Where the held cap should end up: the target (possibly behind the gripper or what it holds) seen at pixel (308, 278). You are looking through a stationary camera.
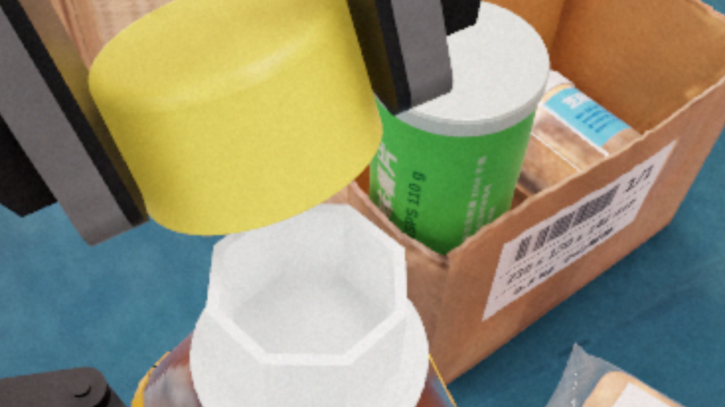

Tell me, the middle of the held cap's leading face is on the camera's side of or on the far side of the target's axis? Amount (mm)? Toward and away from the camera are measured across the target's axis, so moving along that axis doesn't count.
14.1 mm to the far side
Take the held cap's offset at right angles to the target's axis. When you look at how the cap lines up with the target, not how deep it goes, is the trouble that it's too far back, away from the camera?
Yes
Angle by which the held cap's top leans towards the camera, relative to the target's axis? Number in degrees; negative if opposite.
-17
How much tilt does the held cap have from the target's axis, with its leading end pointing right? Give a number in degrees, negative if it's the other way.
15
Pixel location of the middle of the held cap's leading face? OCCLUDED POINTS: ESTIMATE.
(261, 158)
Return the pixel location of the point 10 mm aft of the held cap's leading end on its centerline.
(233, 86)
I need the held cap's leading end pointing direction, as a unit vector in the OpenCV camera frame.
[0.27, 0.74, 0.62]
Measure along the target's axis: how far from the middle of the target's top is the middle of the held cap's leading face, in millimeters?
6.4 mm
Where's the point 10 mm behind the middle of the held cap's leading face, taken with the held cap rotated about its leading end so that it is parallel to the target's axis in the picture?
(255, 97)
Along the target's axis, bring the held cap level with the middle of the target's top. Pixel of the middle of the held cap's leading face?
(264, 192)
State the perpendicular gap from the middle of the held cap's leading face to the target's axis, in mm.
14.9
